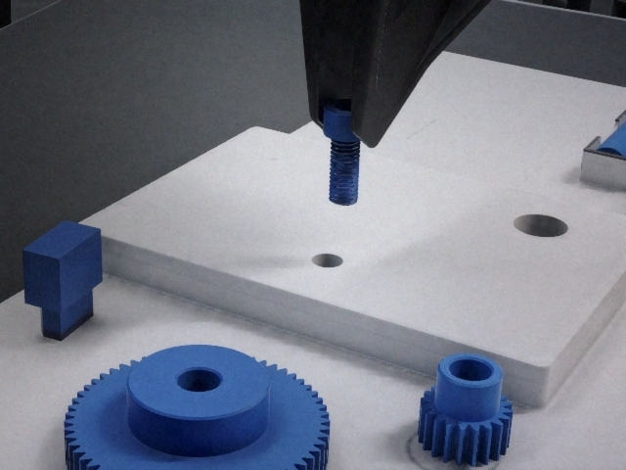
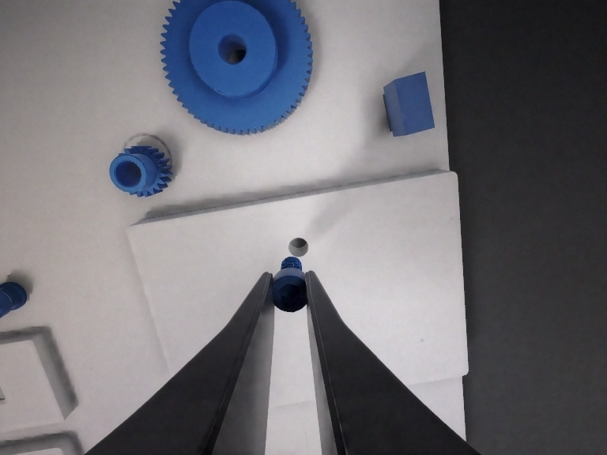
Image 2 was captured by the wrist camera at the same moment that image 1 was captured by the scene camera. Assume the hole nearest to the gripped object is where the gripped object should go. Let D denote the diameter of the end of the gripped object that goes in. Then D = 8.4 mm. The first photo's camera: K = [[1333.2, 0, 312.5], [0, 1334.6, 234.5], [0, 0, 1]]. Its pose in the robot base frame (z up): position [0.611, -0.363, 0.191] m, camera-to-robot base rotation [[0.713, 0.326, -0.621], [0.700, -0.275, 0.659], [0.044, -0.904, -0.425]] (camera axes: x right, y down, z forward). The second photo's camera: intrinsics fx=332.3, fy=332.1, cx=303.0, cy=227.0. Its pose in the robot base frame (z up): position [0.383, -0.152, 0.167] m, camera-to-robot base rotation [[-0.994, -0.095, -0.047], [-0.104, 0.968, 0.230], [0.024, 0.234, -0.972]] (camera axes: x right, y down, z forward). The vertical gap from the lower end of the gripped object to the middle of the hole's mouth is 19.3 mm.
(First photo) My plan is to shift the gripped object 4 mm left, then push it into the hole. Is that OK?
Yes. It's already straight, so go ahead.
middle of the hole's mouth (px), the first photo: (327, 260)
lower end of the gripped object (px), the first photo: (343, 200)
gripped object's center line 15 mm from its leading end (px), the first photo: (345, 151)
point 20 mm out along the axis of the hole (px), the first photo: (330, 196)
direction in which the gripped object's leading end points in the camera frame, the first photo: [-0.04, 0.90, 0.44]
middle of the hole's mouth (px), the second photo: (298, 247)
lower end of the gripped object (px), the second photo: (291, 265)
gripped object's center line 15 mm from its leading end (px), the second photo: (290, 279)
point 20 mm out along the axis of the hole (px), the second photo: (298, 261)
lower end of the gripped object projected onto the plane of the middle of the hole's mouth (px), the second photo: (291, 251)
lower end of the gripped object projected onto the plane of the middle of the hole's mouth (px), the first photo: (339, 261)
